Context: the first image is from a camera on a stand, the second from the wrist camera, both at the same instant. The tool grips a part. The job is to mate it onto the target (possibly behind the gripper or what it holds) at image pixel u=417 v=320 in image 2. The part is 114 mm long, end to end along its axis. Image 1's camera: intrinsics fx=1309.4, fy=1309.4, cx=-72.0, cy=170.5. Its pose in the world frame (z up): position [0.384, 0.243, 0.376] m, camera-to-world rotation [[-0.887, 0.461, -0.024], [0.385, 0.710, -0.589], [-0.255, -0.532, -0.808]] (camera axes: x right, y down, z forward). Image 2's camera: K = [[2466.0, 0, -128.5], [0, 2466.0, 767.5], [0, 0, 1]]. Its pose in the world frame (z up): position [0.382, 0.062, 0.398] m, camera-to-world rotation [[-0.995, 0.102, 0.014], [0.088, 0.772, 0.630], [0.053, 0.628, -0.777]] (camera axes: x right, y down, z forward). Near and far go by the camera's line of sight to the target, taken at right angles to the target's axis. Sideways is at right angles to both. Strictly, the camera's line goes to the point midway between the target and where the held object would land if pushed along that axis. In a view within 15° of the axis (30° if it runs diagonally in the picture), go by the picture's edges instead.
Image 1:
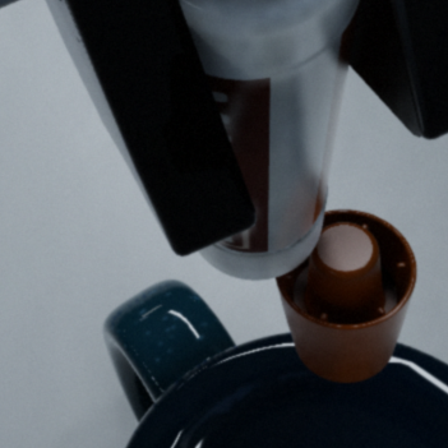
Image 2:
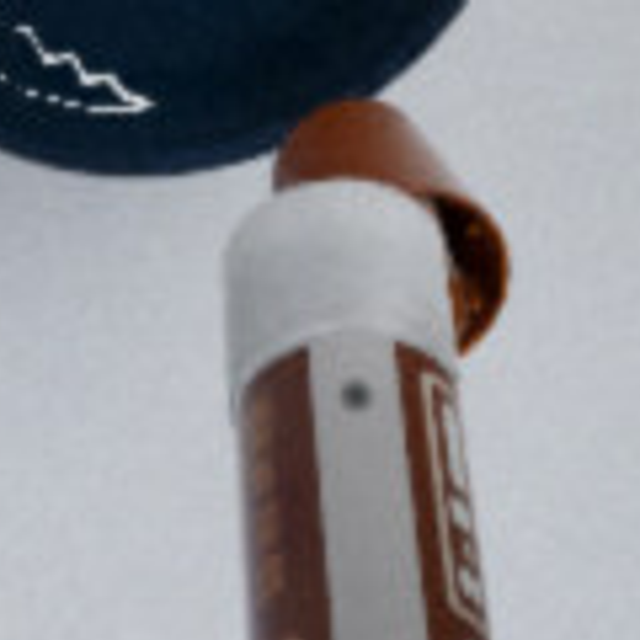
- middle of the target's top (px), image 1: (344,247)
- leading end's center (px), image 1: (254,216)
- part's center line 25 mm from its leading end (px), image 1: (252,166)
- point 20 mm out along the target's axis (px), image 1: (345,168)
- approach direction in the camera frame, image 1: [0.25, 0.53, 0.81]
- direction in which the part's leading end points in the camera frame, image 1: [0.24, 0.26, 0.93]
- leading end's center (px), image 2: (330,261)
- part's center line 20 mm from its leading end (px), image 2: (348,444)
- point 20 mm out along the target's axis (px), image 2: (475,444)
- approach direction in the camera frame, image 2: [-0.05, -0.63, 0.78]
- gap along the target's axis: 0.0038 m
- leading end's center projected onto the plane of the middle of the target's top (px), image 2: (321,239)
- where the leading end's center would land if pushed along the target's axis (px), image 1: (255,229)
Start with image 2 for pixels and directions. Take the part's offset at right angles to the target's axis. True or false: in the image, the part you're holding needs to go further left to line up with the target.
False
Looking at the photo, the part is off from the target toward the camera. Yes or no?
Yes
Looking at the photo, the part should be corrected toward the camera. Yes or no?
No
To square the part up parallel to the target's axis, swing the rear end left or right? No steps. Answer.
right
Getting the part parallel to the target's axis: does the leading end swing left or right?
left
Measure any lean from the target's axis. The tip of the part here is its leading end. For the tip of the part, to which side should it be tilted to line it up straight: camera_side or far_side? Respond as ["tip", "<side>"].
["tip", "far_side"]
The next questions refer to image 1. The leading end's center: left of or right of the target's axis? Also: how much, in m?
0.0116 m left
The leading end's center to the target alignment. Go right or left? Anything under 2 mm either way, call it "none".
right
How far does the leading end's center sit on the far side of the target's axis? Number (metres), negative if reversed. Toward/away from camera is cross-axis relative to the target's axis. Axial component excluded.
0.0033
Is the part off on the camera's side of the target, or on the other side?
the other side
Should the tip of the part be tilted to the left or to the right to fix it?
The tip should be tilted to the right.
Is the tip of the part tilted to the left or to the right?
The tip is tilted to the left.
